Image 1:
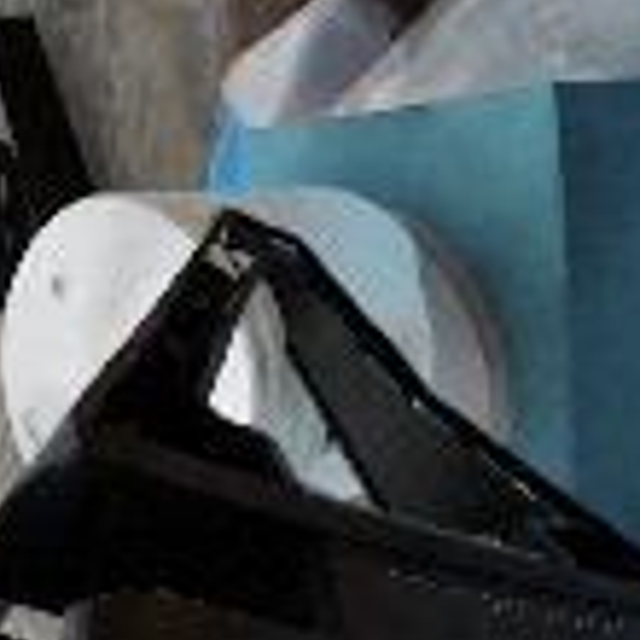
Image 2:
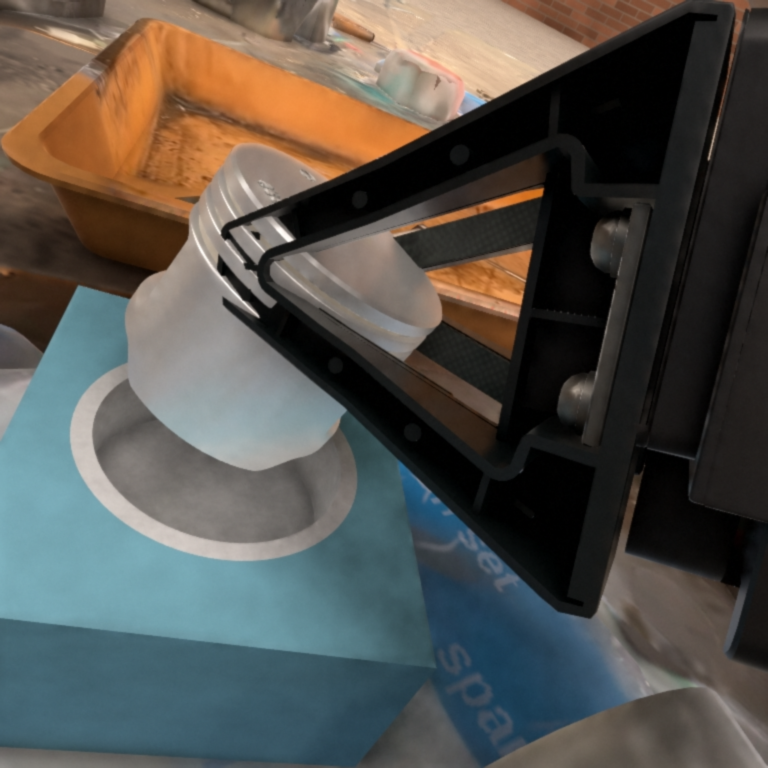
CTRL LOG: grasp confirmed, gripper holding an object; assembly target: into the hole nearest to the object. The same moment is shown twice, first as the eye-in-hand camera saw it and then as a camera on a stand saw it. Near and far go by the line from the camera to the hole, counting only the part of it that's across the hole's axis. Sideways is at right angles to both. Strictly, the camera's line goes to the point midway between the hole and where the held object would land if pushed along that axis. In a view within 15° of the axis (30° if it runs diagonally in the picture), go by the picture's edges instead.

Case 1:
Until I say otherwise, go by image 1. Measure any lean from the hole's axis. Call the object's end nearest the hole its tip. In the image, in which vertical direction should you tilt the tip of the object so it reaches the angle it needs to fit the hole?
Down

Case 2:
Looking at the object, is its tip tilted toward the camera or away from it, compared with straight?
away

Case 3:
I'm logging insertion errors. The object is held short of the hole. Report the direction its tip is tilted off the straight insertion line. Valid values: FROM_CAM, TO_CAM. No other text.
FROM_CAM

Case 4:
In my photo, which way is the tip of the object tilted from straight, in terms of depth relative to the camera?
Away from the camera

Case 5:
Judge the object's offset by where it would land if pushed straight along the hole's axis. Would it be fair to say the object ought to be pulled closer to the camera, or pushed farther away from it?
pulled

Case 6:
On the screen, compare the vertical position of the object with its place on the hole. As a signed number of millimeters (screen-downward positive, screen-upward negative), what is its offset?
-10.2 mm

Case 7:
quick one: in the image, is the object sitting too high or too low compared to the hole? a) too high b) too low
a
